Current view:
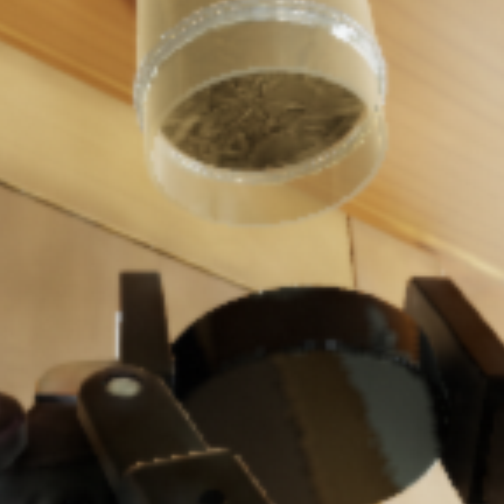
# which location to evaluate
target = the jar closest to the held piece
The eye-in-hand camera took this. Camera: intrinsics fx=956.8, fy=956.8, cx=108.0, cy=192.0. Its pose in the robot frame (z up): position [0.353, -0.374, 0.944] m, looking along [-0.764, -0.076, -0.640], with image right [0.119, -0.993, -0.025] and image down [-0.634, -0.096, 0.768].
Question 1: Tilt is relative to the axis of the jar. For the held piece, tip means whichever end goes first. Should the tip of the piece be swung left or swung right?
It should be swung right.

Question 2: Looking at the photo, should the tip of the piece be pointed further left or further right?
It should be pointed further right.

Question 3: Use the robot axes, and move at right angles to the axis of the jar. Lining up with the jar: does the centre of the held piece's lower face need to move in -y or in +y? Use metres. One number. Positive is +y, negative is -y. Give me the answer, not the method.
0.0078

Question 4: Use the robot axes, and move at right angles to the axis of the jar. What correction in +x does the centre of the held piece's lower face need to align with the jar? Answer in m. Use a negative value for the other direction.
0.0213

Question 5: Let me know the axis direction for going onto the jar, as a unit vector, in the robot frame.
[0.00, 0.00, -1.00]

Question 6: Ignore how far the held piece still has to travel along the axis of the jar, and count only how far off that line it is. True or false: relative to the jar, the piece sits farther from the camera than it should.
True

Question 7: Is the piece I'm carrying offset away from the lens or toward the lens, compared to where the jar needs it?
It's offset away from the lens.

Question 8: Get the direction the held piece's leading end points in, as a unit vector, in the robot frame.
[-0.18, -0.01, -0.98]

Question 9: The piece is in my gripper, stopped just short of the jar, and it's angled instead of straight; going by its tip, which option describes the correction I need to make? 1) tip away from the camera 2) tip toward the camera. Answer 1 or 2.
2

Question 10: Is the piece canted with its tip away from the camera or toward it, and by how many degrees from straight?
Tip away from the camera, 10°

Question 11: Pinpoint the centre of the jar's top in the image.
(264, 154)

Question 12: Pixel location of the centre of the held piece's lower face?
(293, 380)

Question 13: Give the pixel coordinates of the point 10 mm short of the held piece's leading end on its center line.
(302, 431)

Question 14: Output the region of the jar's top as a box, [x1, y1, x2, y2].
[144, 65, 388, 228]

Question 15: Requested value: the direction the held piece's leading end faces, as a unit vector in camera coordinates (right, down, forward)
[0.01, -0.64, 0.77]

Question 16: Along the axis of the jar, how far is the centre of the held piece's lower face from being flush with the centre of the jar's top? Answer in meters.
0.0302 m

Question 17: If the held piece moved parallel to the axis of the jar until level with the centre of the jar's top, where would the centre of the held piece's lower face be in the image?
(277, 235)

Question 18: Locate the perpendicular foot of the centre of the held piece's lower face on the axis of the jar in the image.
(281, 306)

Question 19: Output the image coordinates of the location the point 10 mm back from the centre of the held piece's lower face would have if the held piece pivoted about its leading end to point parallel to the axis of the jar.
(300, 437)
